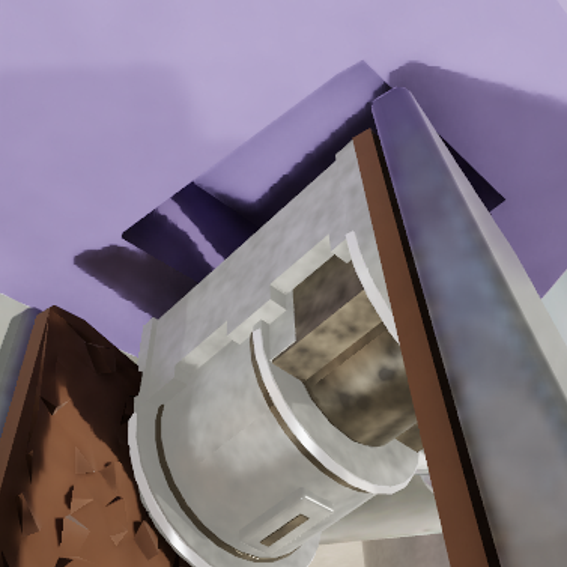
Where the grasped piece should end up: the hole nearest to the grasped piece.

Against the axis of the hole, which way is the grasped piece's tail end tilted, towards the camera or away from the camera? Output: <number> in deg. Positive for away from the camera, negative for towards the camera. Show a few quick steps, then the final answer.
If it were straight, the grasped piece would be seen about 52° from end-on
It's seen about 41° from end-on
Its tail end leans 52 - 41 = 11° towards the camera, so its leading end points away from the camera
Answer: -11

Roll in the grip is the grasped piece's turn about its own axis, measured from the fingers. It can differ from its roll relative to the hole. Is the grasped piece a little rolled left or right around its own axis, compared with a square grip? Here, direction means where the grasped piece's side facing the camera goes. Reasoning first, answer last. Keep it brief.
Across its leading end, its midline runs from (229, 376) to (435, 208)
Square in the fingers, that would run from (208, 361) to (453, 228)
So it's rolled about 12° left
Answer: left

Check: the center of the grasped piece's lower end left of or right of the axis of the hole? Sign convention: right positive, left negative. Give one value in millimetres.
0.1

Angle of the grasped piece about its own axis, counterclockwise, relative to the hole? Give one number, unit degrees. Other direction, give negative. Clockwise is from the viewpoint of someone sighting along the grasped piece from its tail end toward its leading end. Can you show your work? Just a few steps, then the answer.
Across its leading end, its midline runs from (229, 376) to (435, 208)
Matched to the hole, that would run from (223, 372) to (441, 213)
So it's rolled about 4° counterclockwise
Answer: 4

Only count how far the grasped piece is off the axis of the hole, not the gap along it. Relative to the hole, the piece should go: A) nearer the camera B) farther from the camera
A
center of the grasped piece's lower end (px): (326, 297)
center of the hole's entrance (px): (316, 218)
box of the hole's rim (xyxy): [117, 55, 508, 333]
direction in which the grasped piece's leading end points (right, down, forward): [-0.10, -0.57, 0.81]
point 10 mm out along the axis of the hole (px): (323, 282)
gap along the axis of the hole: 5.6 mm
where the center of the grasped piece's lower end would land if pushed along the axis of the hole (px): (322, 263)
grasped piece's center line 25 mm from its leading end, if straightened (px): (346, 488)
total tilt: 11 degrees
